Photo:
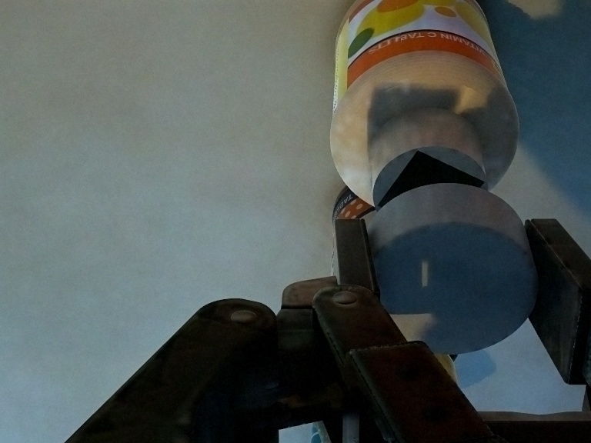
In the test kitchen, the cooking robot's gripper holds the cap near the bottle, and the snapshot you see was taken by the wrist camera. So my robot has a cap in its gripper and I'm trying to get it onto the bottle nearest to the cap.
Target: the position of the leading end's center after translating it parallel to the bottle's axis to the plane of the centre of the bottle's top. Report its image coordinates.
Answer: [434, 188]
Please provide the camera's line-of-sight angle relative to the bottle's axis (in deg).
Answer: 37°
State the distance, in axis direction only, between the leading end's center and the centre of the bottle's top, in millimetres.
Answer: 25.8 mm
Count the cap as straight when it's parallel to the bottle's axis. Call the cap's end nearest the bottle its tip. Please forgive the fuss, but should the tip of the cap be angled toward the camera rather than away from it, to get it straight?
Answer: Yes
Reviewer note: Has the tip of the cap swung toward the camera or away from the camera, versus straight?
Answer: The tip has swung 4° away from the camera.
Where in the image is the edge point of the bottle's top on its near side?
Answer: [423, 146]
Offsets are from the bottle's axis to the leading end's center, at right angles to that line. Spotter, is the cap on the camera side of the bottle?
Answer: Yes
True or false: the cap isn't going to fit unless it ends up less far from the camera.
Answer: False
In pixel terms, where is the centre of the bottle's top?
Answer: [429, 194]
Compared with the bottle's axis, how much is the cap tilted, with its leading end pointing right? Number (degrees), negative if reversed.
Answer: 1
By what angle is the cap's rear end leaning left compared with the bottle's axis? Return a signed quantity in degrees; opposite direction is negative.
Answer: 1
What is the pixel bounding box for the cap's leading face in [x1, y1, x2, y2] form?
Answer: [362, 183, 527, 311]
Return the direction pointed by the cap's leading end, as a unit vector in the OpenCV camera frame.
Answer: [0.10, -0.58, 0.81]
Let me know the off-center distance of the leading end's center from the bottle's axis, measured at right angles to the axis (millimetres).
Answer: 2.3 mm
